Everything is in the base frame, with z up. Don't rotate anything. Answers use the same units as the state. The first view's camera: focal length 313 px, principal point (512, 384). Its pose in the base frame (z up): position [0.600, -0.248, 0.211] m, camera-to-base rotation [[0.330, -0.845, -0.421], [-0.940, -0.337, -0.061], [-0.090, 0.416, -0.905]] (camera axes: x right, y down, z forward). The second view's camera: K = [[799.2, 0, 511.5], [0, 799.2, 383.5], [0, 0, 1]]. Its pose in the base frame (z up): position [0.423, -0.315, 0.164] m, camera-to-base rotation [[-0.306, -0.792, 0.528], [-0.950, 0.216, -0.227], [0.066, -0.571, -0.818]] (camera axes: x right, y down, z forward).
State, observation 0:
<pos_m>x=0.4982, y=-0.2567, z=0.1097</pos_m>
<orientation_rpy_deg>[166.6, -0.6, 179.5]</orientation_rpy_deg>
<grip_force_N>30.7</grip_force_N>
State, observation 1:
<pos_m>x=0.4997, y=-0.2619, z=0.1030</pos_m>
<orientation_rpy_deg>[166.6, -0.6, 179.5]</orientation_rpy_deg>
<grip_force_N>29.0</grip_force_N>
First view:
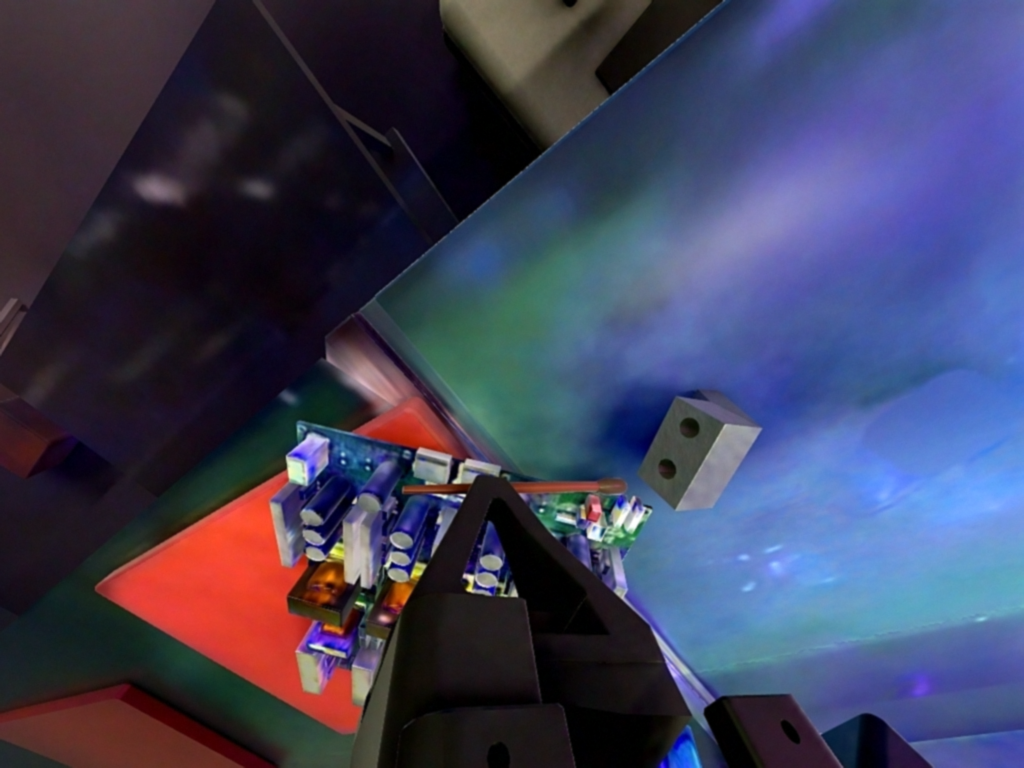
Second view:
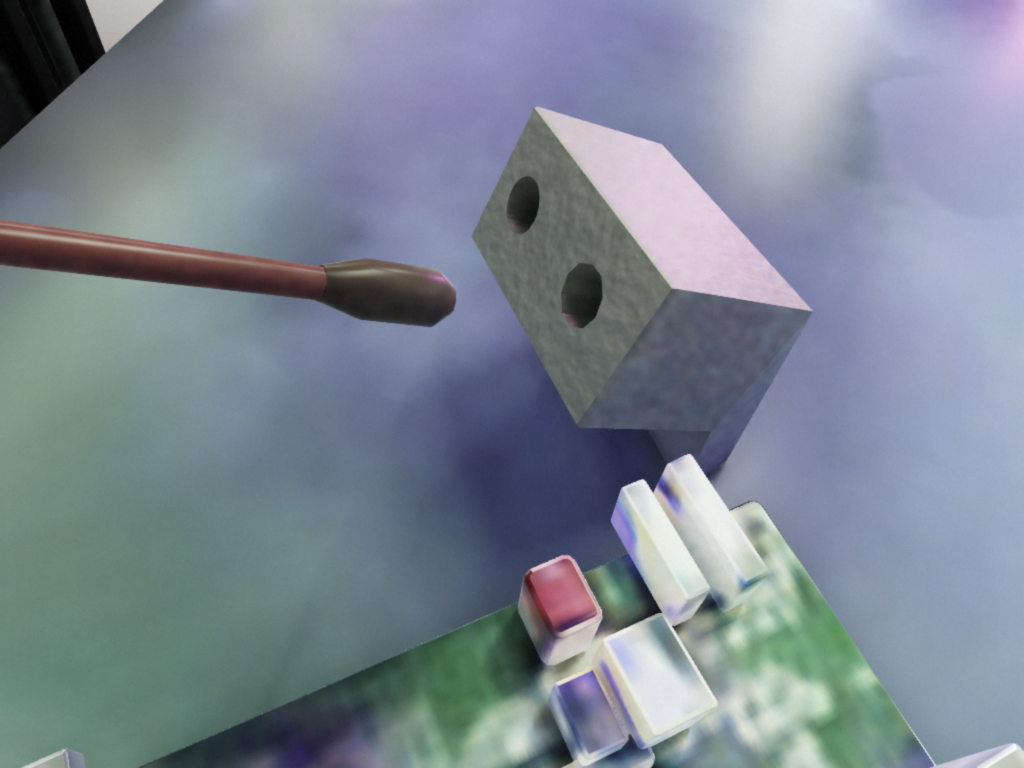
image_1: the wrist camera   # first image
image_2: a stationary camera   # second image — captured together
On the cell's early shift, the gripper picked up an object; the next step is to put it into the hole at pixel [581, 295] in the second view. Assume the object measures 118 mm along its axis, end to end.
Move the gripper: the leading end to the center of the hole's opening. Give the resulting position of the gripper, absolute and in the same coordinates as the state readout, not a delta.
x=0.5091, y=-0.2895, z=0.0857
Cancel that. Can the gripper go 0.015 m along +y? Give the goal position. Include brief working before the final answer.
Now at x=0.4997, y=-0.2619, z=0.1030
Move by x=0.0000, y=0.0150, z=0.0000
x: 0.4997 + 0.0000 = 0.4997
y: -0.2619 + 0.0150 = -0.2469
z: 0.1030 + 0.0000 = 0.1030
=> x=0.4997, y=-0.2469, z=0.1030
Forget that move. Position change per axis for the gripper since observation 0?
x=0.0015, y=-0.0052, z=-0.0067
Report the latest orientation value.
[166.6, -0.6, 179.5]
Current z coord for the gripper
0.1030
